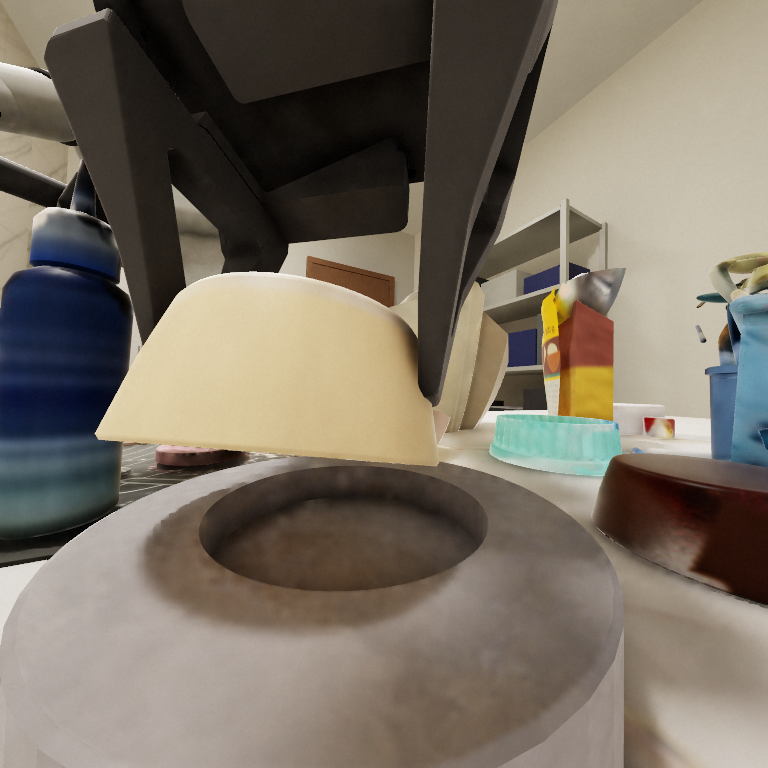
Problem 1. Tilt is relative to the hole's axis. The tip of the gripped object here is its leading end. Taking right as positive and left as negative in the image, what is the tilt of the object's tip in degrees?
-6°

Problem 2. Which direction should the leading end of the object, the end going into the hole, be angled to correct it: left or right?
right

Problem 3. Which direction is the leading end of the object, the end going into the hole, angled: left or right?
left

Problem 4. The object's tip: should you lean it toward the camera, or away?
away

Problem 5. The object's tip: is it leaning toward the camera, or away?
toward

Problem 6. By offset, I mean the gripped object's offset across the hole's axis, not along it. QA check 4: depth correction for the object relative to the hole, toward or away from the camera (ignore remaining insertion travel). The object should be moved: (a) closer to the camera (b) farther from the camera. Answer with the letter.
b

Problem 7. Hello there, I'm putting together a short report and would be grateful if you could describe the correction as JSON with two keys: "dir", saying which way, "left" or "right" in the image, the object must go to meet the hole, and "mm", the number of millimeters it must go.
{"dir": "right", "mm": 14}

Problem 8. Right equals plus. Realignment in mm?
14 mm
